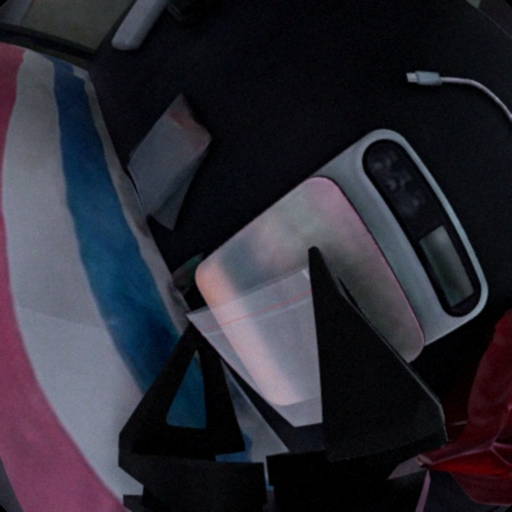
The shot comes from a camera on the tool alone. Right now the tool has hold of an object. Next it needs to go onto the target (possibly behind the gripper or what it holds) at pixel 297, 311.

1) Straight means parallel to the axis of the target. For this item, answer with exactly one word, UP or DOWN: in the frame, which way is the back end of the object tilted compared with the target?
DOWN
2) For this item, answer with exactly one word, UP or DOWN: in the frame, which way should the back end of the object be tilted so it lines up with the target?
UP
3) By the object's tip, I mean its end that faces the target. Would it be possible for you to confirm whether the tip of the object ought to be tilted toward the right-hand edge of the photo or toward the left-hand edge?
It ought to be tilted toward the right-hand edge.
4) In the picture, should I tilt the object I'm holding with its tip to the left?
No
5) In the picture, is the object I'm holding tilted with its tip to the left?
Yes
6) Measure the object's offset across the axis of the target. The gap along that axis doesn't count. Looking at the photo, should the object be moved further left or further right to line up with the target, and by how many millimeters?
Further left, 12.7 mm
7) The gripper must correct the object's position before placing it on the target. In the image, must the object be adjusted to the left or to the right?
To the left
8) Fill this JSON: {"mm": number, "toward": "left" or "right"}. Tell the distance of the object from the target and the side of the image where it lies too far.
{"mm": 12.7, "toward": "right"}
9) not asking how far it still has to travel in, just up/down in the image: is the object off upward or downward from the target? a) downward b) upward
a
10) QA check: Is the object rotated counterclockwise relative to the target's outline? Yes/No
No
